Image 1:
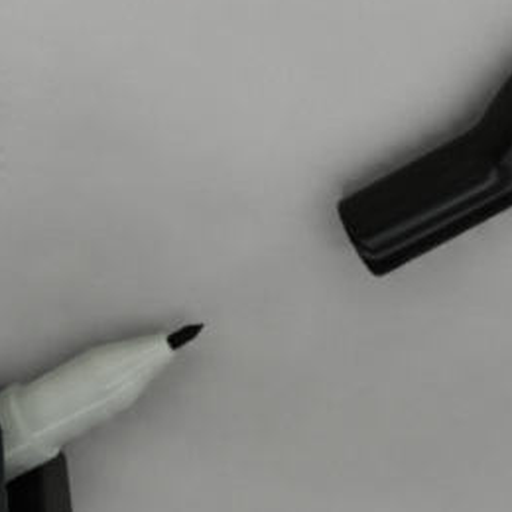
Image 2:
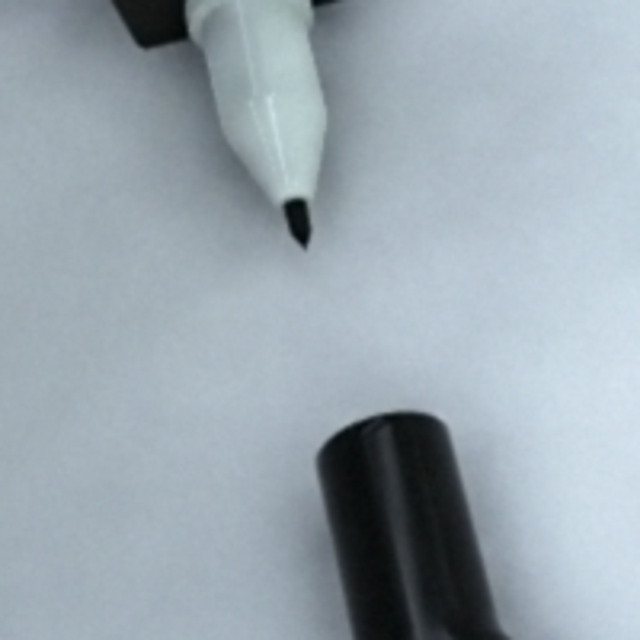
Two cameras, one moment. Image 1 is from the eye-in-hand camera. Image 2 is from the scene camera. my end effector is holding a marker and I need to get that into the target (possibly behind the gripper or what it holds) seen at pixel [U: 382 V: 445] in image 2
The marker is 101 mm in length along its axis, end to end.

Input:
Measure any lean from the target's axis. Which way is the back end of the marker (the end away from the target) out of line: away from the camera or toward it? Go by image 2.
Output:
Toward it
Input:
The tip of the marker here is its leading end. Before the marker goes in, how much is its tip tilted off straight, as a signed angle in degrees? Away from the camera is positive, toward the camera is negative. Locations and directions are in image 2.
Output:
+3.0°
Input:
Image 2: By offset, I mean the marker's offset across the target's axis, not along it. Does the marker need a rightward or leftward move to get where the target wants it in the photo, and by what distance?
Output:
Rightward, 2.3 mm
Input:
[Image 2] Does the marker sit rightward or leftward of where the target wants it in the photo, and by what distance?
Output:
Leftward, 2.3 mm
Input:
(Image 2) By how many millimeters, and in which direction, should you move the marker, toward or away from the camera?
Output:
3.0 mm toward the camera
